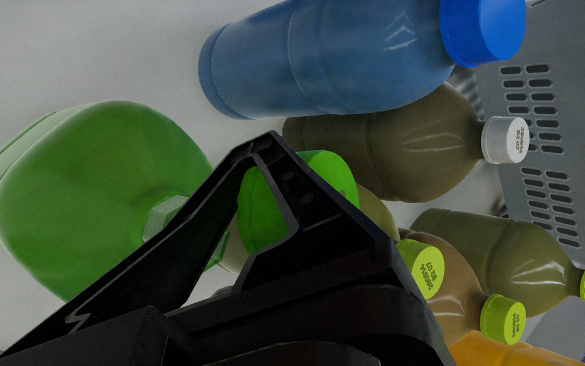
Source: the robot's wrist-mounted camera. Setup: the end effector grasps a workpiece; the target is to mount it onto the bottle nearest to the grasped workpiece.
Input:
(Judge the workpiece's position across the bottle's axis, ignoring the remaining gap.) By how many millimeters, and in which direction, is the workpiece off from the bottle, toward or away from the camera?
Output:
4 mm away from the camera
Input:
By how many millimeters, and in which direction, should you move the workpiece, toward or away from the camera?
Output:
4 mm toward the camera
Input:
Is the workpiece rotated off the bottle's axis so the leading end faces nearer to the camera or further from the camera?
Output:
nearer
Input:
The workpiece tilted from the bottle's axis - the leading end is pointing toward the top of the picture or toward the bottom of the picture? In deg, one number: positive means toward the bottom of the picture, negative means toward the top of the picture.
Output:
12.0
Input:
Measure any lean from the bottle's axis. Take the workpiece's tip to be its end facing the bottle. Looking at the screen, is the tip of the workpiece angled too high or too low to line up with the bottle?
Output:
Too low
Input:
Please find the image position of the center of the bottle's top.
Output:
(195, 238)
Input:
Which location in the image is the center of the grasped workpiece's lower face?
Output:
(277, 210)
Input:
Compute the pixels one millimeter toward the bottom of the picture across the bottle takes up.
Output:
3.1
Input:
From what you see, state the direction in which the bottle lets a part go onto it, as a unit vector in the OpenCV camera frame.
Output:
[-0.60, -0.08, 0.80]
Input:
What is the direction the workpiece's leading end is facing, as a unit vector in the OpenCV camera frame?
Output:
[-0.80, 0.06, 0.60]
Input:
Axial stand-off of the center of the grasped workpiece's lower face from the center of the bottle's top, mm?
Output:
34 mm
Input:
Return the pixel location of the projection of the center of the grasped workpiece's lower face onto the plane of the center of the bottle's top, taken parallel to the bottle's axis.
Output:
(218, 197)
